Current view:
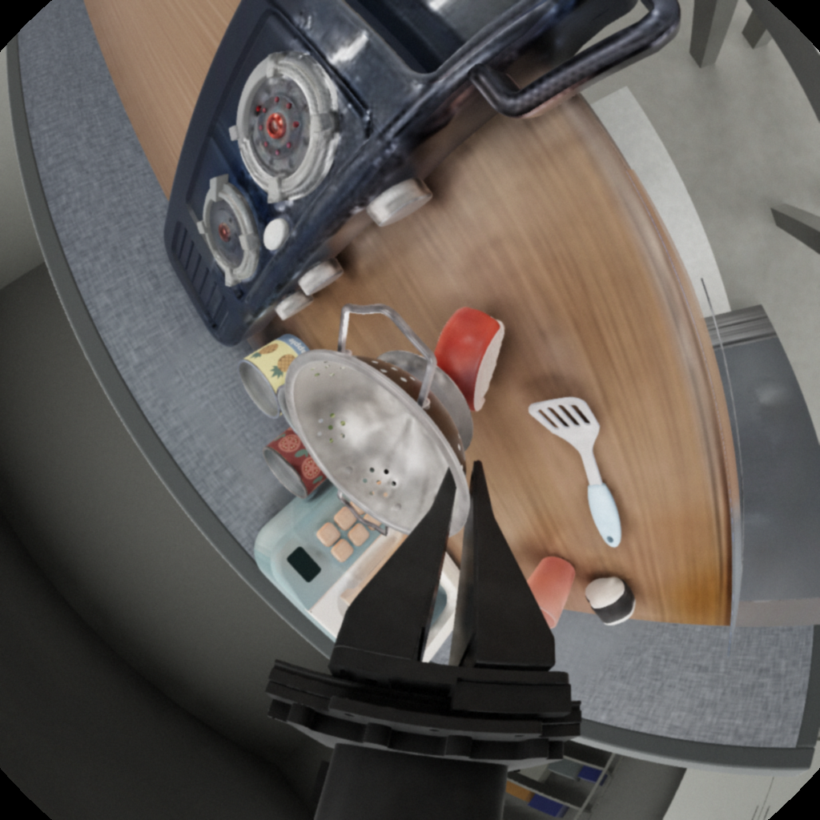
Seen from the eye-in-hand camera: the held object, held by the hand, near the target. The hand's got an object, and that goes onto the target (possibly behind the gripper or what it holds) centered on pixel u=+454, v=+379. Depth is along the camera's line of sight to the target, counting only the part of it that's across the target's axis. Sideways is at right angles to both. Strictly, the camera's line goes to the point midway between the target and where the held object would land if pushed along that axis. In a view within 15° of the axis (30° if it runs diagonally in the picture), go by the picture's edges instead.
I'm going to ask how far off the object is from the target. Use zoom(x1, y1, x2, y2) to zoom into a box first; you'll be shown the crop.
zoom(350, 330, 530, 510)
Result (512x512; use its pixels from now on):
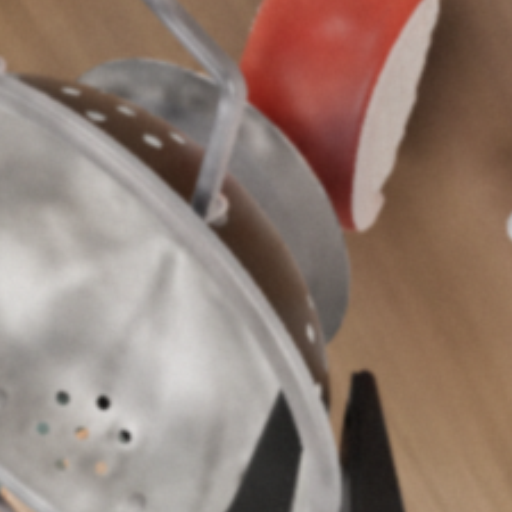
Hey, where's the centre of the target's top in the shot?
(297, 140)
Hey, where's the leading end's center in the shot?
(192, 221)
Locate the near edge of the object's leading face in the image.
(284, 131)
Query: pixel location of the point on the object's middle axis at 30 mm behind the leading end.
(77, 330)
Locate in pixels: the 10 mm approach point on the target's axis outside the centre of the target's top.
(267, 169)
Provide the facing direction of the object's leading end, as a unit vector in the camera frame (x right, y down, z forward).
[0.59, -0.55, 0.59]
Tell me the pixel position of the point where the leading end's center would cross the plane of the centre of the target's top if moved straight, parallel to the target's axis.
(275, 142)
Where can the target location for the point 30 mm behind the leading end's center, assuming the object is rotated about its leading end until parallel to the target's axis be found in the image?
(76, 330)
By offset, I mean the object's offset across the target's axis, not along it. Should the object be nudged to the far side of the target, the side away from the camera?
No
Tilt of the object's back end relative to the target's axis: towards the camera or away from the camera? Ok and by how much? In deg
0°
